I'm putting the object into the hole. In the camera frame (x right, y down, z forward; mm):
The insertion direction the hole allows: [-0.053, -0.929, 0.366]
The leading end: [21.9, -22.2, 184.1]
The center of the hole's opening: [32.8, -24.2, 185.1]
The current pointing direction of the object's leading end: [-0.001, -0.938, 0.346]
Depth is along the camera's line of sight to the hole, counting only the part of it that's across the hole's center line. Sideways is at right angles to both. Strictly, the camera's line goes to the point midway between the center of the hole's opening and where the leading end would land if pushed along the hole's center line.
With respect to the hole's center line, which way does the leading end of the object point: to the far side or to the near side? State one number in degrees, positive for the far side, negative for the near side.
-1
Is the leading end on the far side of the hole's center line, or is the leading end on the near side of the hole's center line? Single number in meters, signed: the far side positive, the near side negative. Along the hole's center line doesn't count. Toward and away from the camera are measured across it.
-0.0023
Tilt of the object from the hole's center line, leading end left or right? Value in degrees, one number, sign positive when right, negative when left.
3
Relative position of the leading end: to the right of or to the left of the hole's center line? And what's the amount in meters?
left, 0.0108 m
